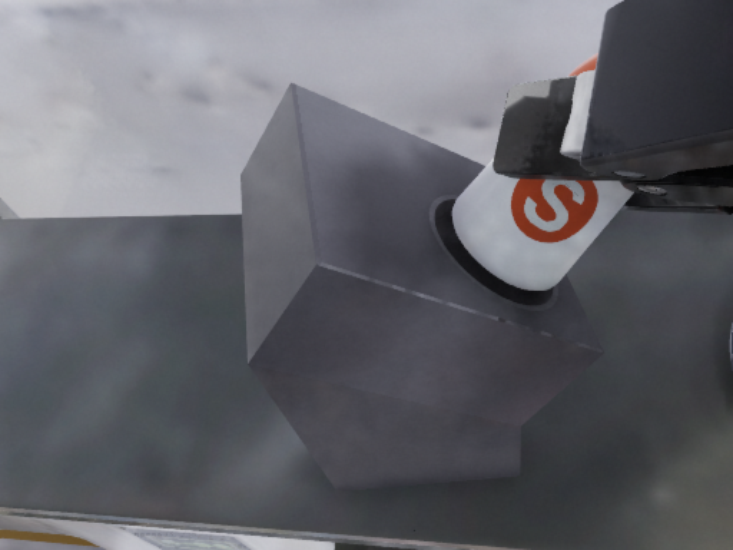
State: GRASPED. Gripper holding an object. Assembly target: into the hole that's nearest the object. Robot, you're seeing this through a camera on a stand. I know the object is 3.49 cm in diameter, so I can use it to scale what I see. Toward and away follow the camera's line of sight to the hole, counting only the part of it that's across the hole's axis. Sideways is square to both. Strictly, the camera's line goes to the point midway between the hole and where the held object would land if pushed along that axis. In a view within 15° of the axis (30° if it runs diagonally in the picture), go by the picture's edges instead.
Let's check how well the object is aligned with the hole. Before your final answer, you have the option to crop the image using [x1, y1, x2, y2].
[350, 110, 600, 360]
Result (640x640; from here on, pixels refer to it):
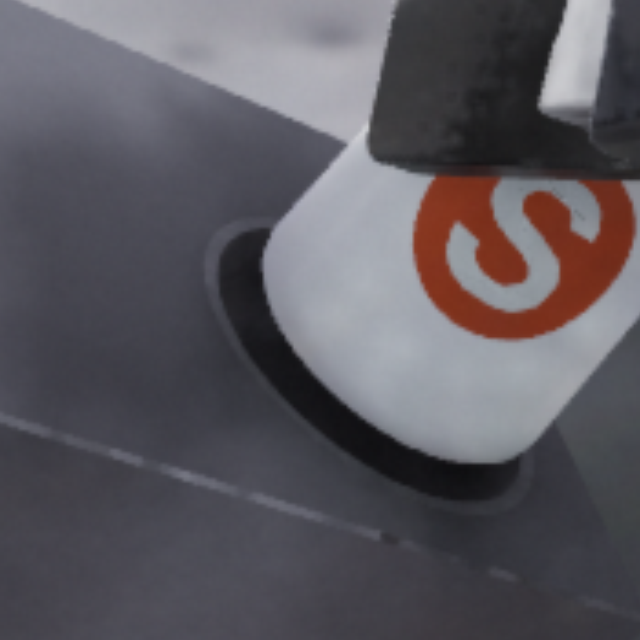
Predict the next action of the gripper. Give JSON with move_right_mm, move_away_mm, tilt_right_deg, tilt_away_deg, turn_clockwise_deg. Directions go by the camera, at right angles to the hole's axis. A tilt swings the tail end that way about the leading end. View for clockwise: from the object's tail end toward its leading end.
{"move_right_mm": -0.8, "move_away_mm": -1.6, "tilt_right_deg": 0, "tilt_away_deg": 0, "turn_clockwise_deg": 0}
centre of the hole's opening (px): x=372, y=358
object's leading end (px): x=385, y=354
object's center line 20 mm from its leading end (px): x=505, y=215
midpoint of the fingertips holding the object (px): x=530, y=111
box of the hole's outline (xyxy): [217, 229, 520, 501]
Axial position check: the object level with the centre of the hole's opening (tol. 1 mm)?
yes
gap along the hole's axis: 0.6 mm
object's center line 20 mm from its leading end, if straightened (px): x=506, y=217
